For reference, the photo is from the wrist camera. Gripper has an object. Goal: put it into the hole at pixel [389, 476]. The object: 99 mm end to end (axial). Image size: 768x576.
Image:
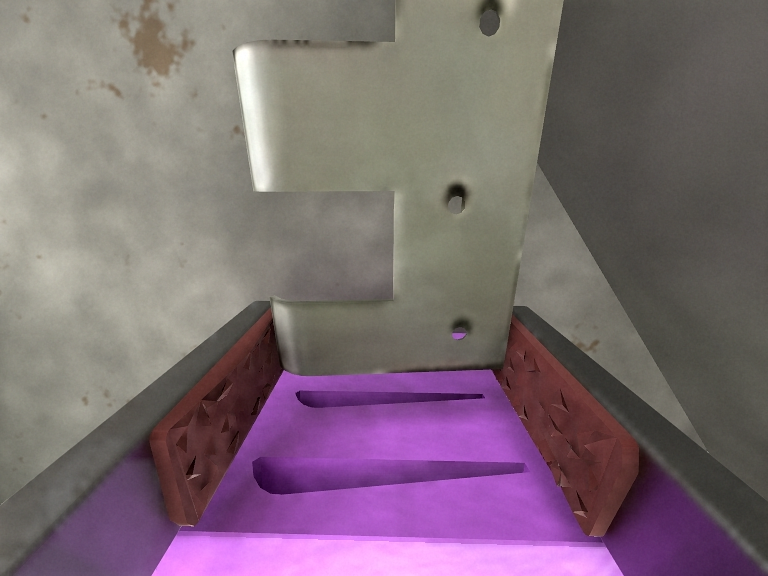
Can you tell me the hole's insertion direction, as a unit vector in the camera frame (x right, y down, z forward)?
[-0.01, 0.99, 0.16]
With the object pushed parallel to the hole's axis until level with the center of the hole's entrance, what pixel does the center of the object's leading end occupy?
x=389, y=433
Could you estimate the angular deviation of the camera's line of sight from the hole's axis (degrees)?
47
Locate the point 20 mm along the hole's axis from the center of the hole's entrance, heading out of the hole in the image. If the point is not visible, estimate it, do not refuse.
x=390, y=380
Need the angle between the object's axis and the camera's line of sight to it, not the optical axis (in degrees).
54
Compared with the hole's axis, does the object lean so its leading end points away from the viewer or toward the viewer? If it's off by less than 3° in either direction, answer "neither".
Away
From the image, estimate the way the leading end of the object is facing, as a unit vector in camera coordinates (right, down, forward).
[0.00, 0.94, 0.34]
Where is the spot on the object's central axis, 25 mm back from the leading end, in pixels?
x=390, y=264
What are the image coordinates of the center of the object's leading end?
x=390, y=370
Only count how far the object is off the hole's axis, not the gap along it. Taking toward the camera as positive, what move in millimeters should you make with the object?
12.6 mm
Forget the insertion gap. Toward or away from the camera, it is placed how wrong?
Too far away from the camera
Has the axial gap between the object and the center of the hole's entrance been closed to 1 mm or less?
No
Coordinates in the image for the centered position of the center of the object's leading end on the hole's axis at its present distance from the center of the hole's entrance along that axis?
x=390, y=401
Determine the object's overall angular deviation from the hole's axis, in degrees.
11
